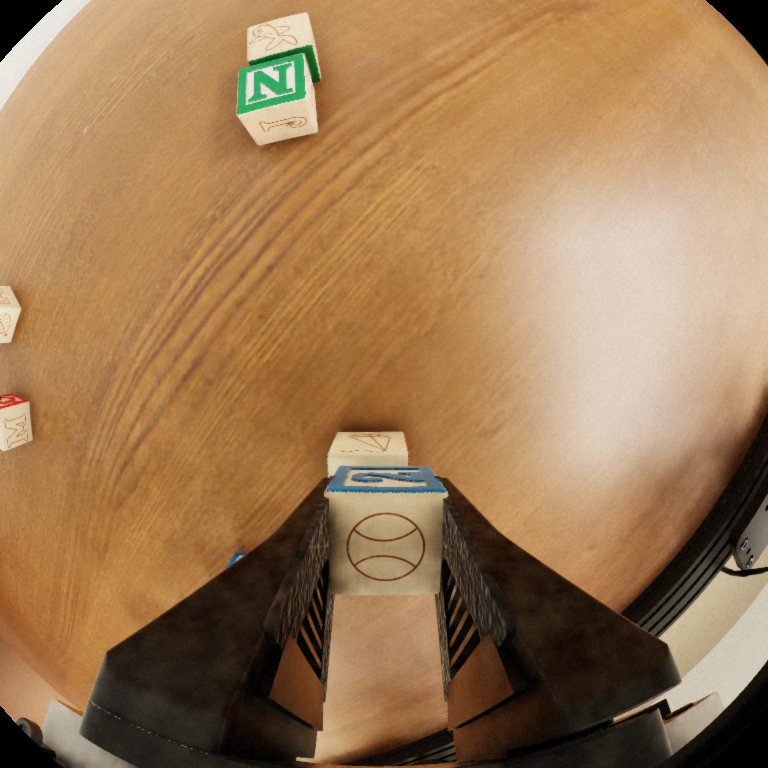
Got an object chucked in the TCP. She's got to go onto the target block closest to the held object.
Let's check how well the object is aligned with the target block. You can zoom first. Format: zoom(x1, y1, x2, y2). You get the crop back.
zoom(240, 400, 460, 620)
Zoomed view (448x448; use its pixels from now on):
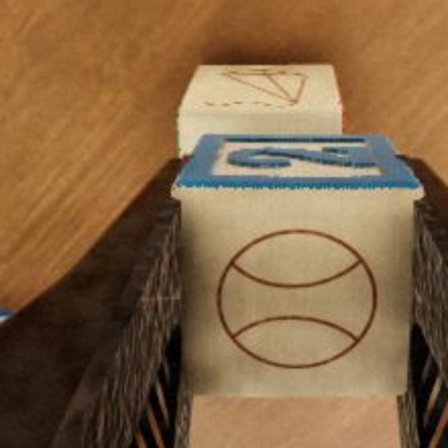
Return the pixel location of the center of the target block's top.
(261, 188)
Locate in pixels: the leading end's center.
(293, 222)
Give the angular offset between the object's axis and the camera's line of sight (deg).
19°
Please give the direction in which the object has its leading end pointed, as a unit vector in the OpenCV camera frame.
[-0.02, 0.03, 1.00]
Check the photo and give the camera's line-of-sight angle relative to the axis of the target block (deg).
27°
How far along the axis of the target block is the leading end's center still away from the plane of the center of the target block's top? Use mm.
15.1 mm
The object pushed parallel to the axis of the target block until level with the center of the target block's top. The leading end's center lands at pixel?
(292, 182)
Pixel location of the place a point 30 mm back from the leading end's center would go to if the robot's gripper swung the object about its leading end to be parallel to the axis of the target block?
(294, 337)
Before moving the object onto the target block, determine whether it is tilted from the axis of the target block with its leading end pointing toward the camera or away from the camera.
away
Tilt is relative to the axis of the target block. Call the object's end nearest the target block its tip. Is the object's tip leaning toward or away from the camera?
It's leaning away from the camera.
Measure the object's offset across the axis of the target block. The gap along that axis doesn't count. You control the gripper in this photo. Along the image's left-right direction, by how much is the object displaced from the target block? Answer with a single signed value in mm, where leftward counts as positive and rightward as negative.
-5.6 mm
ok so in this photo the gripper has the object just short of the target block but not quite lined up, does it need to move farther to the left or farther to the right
farther to the left
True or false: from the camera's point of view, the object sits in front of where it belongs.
True
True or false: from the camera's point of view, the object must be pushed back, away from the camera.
True
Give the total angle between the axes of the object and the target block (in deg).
10°
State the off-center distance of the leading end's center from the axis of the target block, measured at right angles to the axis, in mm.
5.8 mm
